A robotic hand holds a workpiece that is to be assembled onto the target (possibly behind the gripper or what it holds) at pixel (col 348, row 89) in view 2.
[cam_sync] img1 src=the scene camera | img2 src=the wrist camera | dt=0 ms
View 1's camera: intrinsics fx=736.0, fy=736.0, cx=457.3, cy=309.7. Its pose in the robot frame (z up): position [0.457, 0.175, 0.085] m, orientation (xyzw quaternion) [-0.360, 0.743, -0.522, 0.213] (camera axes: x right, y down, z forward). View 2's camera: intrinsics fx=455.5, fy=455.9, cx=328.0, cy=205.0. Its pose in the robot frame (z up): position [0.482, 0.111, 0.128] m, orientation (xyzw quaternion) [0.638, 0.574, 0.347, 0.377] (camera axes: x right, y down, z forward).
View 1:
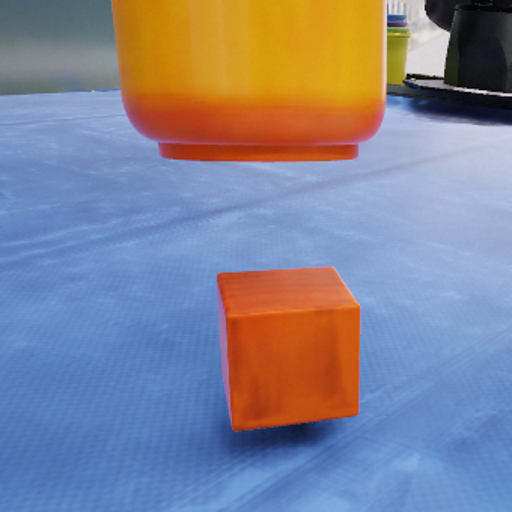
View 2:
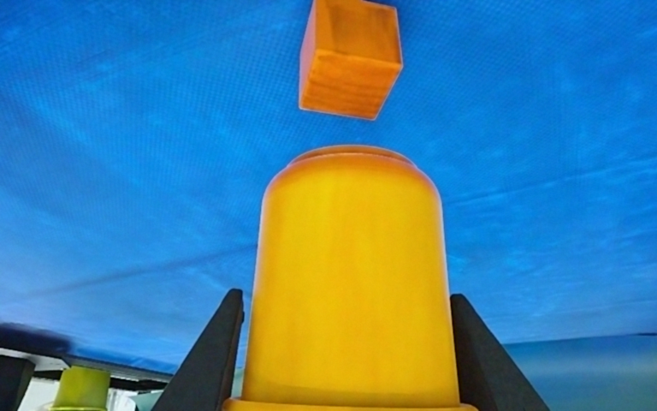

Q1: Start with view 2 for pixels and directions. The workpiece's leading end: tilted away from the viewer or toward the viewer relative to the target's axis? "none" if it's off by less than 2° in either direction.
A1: toward
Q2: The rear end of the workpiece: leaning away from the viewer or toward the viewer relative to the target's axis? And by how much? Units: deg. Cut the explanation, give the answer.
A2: 7° away
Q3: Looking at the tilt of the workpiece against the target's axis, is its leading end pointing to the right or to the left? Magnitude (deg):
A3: 3° right
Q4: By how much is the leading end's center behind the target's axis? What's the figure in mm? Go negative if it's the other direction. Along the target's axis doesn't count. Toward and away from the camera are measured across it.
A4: 8.9
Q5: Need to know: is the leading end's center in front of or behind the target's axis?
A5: behind
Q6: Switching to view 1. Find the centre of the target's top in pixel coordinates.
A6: (285, 287)
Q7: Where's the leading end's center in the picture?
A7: (262, 157)
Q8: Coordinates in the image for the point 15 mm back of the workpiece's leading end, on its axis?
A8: (258, 78)
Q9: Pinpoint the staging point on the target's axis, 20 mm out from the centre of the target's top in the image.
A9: (282, 189)
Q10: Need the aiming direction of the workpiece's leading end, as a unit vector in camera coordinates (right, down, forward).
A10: [-0.02, 0.97, 0.24]
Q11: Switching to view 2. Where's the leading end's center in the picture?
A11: (351, 176)
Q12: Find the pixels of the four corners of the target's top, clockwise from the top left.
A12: (314, 49), (404, 66), (375, 121), (297, 110)
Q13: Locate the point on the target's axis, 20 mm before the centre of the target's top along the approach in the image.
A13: (350, 144)
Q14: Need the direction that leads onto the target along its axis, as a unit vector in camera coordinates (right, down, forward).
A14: [-0.01, -0.88, 0.47]
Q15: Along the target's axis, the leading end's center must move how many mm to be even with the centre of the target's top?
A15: 24.8 mm
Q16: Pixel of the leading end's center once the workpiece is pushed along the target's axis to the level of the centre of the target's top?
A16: (348, 109)
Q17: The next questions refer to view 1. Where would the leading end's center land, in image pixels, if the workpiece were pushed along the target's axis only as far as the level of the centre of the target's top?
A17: (266, 274)
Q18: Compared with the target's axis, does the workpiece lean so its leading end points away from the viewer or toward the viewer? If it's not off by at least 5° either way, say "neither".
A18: toward
